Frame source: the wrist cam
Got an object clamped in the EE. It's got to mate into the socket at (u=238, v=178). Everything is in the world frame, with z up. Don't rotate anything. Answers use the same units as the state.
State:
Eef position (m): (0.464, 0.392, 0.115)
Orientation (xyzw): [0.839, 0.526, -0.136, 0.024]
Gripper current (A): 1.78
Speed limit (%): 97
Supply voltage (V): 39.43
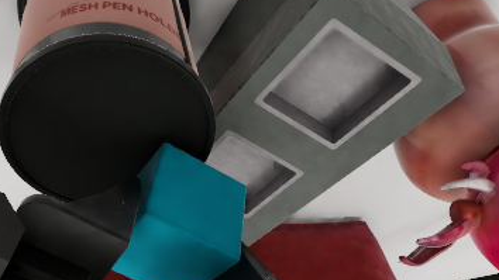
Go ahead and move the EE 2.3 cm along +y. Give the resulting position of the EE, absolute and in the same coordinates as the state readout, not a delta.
(0.464, 0.415, 0.115)
